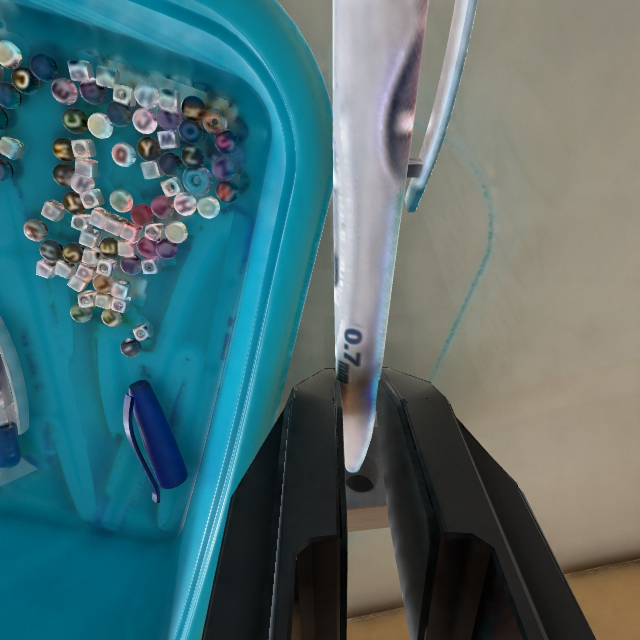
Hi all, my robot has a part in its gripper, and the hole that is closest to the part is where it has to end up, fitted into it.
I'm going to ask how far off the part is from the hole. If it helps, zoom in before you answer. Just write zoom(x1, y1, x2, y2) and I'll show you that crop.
zoom(290, 410, 410, 530)
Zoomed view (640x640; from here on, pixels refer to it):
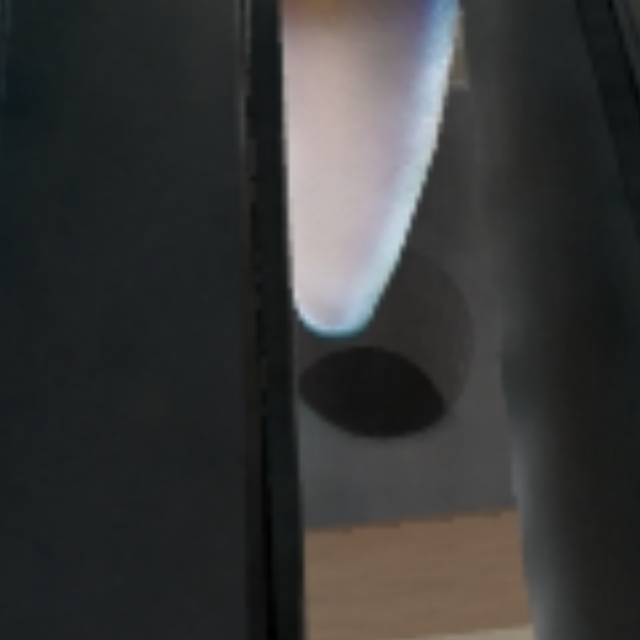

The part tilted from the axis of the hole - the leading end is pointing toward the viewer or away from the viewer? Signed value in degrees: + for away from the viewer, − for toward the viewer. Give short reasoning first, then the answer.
Leading end at (334, 309)
20 mm back along its center line: (349, 76)
If it were straight, that would be at (343, 173)
The difference has a component of 101.4 px away from the viewer
At about 21.78 px/mm, that's 101.4 / 21.78 = 4.7 mm
Its back end leans asin(4.7 / 20) = 14° that way, so its leading end points toward the viewer
Final answer: -14

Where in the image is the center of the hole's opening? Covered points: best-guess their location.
(377, 337)

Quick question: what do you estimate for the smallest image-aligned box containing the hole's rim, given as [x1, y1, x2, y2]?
[280, 241, 475, 438]

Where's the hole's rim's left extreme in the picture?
(280, 325)

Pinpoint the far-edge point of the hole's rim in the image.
(386, 241)

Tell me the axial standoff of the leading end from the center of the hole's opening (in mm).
3.9

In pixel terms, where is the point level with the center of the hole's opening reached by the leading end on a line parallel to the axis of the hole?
(332, 331)

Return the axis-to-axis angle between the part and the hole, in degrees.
13
